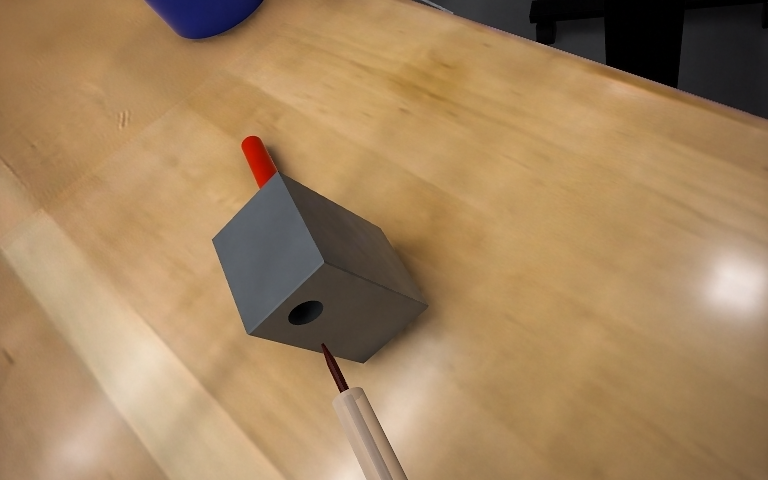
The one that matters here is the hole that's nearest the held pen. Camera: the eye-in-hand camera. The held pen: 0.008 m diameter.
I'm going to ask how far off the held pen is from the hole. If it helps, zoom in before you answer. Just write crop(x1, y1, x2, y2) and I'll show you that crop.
crop(200, 280, 390, 470)
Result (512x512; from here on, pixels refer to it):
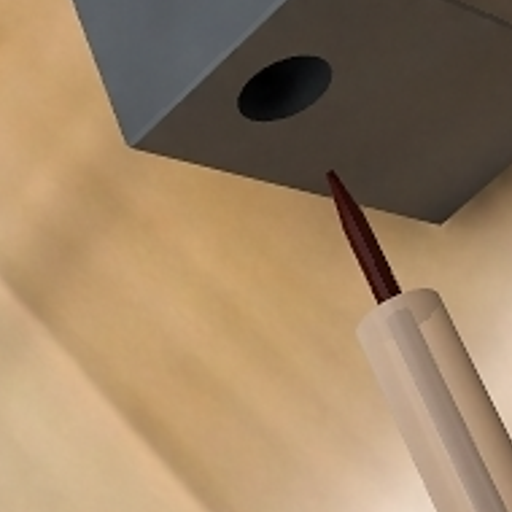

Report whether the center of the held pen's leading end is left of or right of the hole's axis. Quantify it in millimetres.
right, 0.5 mm

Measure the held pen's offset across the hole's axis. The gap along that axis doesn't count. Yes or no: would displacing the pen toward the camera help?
Yes
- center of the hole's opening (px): (285, 89)
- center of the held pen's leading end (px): (330, 173)
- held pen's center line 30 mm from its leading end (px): (465, 457)
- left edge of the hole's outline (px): (239, 110)
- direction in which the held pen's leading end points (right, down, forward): [-0.43, -0.69, 0.58]
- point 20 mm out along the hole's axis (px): (363, 259)
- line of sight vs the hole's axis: 56.6°
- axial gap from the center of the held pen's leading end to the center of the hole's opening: 9.7 mm
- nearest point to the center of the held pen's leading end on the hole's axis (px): (321, 168)
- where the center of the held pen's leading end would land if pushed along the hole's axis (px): (293, 94)
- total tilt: 0.6°
